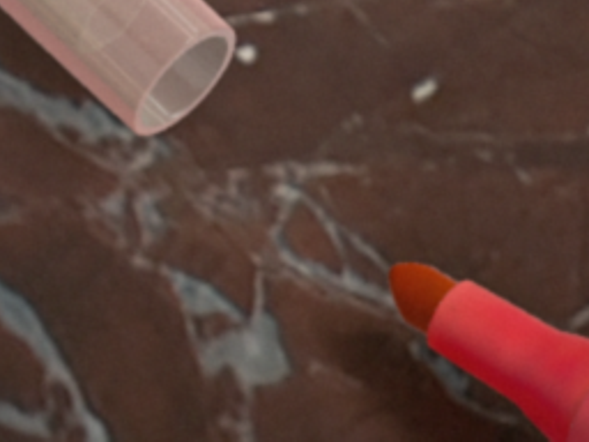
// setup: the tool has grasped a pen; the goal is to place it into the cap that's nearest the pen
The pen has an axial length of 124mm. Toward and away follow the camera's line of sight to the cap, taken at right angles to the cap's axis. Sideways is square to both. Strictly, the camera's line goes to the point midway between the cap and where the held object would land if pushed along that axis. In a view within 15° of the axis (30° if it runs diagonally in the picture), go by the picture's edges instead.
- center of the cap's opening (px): [184, 81]
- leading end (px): [393, 279]
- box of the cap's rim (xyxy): [143, 38, 225, 125]
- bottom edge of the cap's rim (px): [146, 123]
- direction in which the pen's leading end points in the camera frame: [-0.78, -0.45, 0.44]
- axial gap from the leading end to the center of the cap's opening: 0.0303 m
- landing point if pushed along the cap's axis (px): [182, 84]

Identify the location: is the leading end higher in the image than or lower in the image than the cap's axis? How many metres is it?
lower, 0.0003 m

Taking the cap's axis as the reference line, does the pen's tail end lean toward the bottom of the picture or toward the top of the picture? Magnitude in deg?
up, 10.6°

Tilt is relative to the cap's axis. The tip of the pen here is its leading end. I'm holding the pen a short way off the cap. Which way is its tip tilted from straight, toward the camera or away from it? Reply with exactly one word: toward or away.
away

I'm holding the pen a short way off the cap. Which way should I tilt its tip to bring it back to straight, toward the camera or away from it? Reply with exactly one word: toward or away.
toward
